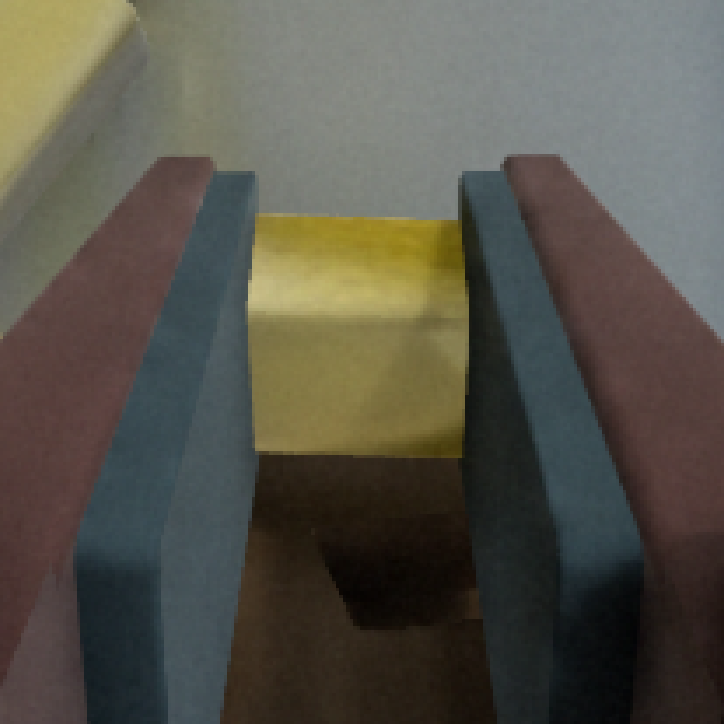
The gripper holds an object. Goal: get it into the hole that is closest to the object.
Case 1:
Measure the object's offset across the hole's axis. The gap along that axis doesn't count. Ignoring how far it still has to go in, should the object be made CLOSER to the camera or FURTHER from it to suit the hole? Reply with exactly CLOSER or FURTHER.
CLOSER

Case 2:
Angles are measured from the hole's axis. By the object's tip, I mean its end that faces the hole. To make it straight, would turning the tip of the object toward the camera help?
Yes

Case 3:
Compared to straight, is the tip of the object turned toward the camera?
No

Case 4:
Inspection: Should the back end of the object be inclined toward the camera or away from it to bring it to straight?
The back end should be inclined 11.7° away from the camera.

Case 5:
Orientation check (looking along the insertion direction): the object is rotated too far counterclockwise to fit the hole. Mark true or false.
False

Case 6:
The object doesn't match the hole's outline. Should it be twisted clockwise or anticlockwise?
anticlockwise

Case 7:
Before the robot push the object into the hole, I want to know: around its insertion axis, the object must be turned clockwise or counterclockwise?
Counterclockwise

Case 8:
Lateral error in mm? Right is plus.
-10.0 mm

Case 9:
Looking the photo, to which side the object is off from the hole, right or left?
Left
